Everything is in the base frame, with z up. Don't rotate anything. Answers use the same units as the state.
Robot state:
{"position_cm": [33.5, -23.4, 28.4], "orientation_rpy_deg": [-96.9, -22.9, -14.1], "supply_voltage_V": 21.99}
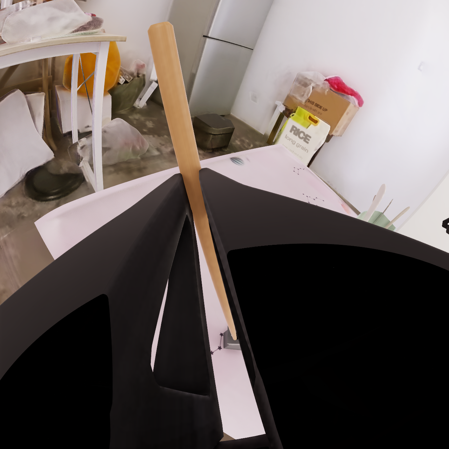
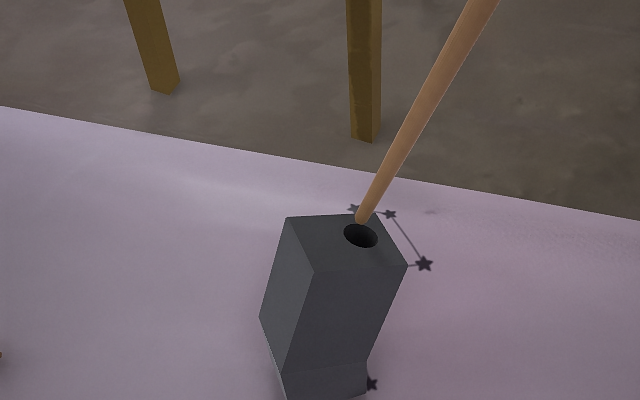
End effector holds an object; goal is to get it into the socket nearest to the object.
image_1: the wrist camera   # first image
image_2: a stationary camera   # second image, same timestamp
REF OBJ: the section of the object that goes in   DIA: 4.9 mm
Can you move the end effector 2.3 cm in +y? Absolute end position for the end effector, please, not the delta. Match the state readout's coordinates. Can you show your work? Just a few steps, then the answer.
Now at [33.5, -23.4, 28.4]
Move by [0.0, 2.3, 0.0]
x: 33.5 + 0.0 = 33.5
y: -23.4 + 2.3 = -21.1
z: 28.4 + 0.0 = 28.4
Final answer: [33.5, -21.1, 28.4]
